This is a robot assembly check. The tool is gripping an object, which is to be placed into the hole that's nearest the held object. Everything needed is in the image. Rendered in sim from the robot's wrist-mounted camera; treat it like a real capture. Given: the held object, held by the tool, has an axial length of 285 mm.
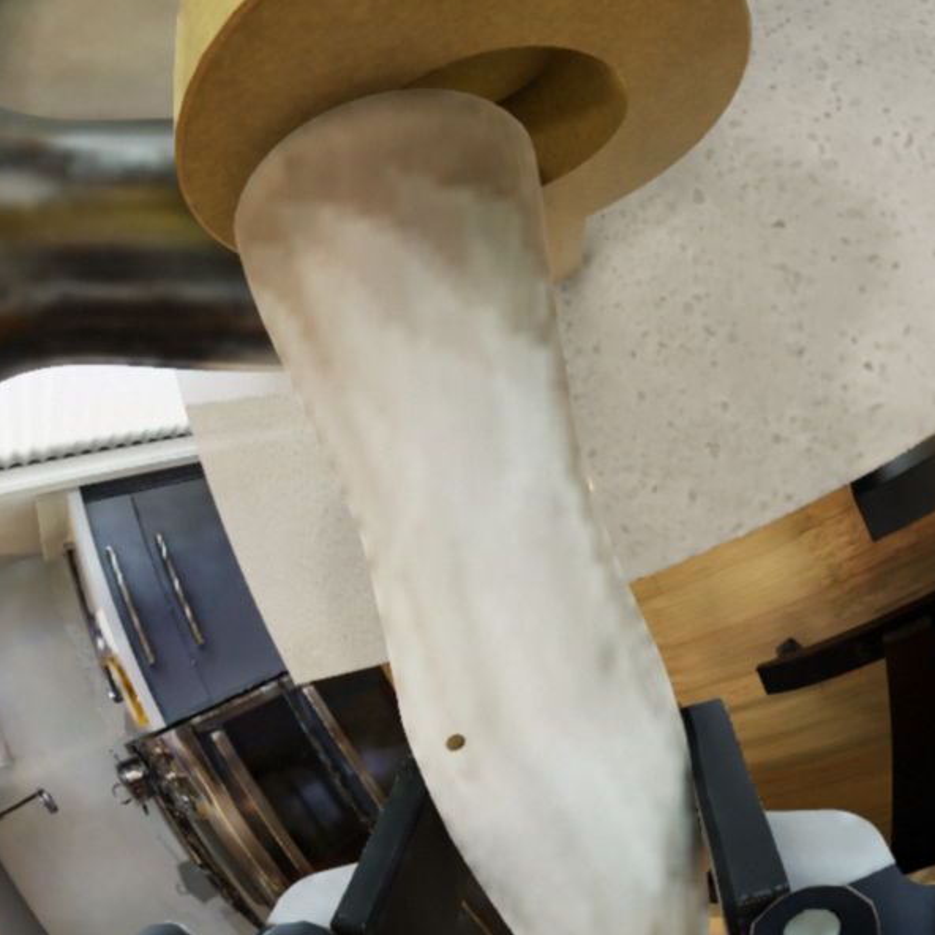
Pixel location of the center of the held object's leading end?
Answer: (372, 170)
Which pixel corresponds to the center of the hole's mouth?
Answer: (484, 146)
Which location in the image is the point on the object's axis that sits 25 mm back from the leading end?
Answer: (415, 313)
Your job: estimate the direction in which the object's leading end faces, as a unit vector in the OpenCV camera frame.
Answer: [-0.30, -0.95, 0.00]
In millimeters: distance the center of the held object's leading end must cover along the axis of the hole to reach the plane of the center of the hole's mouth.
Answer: 1.8 mm
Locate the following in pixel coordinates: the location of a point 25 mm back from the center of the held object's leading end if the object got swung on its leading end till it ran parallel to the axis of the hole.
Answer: (412, 312)
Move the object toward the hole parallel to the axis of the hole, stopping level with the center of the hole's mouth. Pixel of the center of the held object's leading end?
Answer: (370, 161)
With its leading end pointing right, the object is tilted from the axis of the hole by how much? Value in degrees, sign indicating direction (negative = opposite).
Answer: 0
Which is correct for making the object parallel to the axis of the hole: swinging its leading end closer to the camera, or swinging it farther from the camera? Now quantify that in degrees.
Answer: 2 degrees farther
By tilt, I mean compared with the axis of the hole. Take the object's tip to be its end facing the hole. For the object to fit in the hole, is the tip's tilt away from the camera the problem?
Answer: No
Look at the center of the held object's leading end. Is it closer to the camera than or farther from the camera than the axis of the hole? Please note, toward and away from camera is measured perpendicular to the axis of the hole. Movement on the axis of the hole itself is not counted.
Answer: Closer
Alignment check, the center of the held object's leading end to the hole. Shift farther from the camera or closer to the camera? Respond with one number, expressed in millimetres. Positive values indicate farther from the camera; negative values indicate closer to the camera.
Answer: 6.3
